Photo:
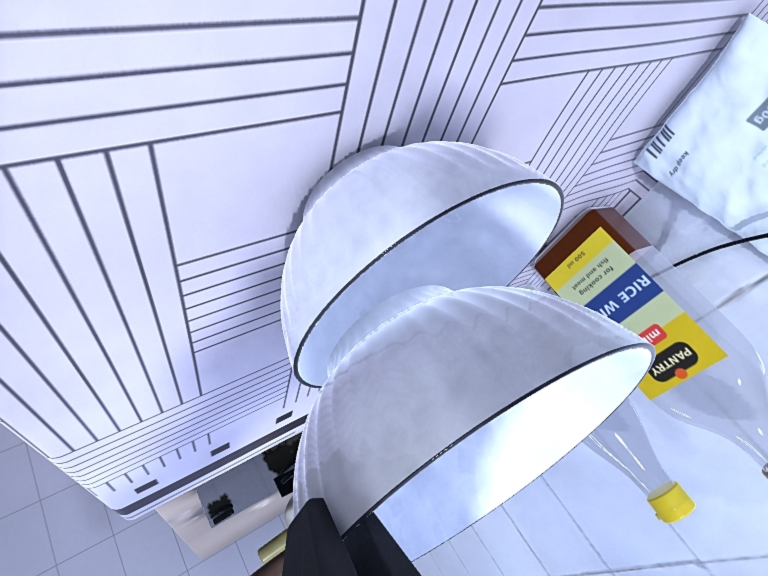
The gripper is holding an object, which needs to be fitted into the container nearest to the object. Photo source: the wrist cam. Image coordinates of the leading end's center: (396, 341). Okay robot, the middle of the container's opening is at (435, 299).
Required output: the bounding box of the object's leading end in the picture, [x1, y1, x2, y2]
[326, 284, 459, 391]
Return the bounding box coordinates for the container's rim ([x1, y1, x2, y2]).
[298, 183, 559, 385]
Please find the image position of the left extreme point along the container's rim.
(311, 385)
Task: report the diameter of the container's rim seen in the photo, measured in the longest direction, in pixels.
316 px
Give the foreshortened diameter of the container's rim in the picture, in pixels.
100 px
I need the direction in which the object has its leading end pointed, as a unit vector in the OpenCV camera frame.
[-0.49, -0.67, 0.56]
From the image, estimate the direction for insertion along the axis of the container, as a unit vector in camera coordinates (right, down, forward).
[-0.52, -0.76, 0.38]
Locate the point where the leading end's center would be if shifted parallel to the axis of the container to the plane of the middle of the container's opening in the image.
(386, 327)
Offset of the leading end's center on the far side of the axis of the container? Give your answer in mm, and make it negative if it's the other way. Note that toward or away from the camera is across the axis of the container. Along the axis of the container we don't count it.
-6.0
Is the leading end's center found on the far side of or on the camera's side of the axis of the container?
camera's side
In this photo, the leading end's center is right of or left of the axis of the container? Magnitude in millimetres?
left, 20.5 mm
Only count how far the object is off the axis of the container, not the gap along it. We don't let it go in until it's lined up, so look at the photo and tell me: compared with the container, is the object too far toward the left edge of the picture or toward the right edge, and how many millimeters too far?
Toward the left edge, 20.5 mm
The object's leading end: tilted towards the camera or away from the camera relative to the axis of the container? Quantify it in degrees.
away, 12 degrees
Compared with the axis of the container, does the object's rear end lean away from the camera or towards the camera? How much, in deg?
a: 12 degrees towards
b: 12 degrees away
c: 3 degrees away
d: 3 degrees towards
a
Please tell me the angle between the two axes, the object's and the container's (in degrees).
12 degrees
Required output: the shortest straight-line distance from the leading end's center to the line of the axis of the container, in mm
21.4 mm
